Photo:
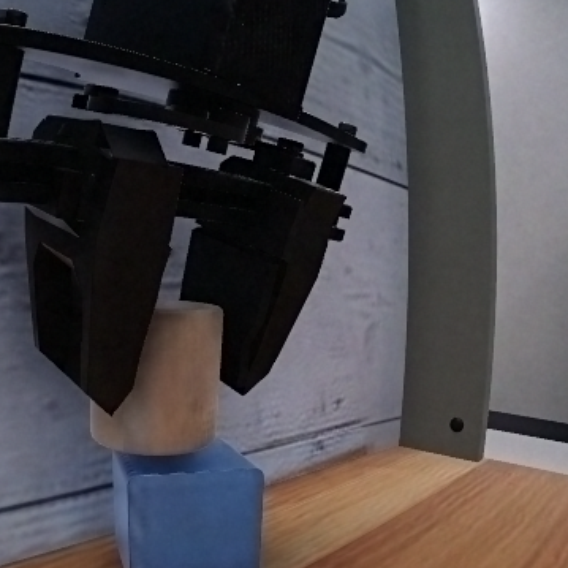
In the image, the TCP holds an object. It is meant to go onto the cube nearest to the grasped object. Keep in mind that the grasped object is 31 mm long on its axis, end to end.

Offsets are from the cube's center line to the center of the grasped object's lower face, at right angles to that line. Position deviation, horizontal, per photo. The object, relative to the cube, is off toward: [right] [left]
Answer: Left
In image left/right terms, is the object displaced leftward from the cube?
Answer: Yes
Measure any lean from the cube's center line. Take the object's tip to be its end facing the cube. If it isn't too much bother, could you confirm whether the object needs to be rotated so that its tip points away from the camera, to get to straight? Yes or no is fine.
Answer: No
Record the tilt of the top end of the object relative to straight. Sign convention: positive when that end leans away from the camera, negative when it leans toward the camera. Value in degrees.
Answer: -4.1°
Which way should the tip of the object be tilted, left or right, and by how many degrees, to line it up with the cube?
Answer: Right, 2.3 degrees
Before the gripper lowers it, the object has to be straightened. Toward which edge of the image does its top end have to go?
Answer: Left
